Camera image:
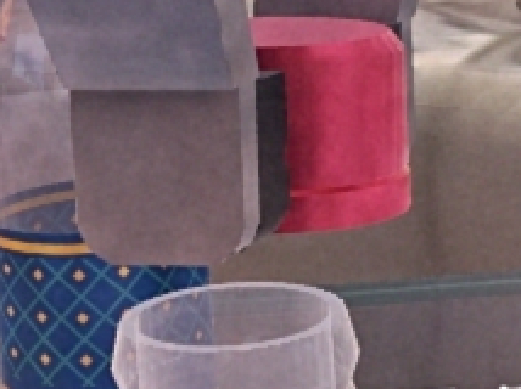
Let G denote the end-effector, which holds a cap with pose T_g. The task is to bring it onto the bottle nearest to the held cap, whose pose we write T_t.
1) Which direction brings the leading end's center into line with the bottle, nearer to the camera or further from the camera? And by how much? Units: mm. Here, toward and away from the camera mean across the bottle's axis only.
nearer, 0.9 mm
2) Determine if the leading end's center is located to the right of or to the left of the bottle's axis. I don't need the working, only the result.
right
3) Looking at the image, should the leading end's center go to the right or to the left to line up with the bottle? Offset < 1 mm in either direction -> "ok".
left
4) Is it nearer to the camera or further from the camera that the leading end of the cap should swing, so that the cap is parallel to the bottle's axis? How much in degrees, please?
further, 4 degrees
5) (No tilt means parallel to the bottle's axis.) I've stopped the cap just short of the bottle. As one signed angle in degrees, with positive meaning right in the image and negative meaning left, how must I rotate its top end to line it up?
-3°
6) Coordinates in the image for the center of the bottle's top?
(232, 315)
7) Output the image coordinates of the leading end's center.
(268, 205)
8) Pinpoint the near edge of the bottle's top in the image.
(234, 351)
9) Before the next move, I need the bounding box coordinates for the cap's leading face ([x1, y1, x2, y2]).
[127, 180, 409, 234]
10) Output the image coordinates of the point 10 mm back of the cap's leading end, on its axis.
(266, 115)
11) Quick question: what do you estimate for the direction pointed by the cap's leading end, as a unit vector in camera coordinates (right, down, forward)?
[0.02, 0.99, 0.11]
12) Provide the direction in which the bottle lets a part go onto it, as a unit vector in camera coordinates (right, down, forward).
[0.06, 0.98, 0.18]
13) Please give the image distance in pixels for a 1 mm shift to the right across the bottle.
9.1
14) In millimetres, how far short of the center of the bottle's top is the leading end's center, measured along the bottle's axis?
11.8 mm
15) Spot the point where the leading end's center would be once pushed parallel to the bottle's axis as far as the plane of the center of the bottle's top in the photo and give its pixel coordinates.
(276, 309)
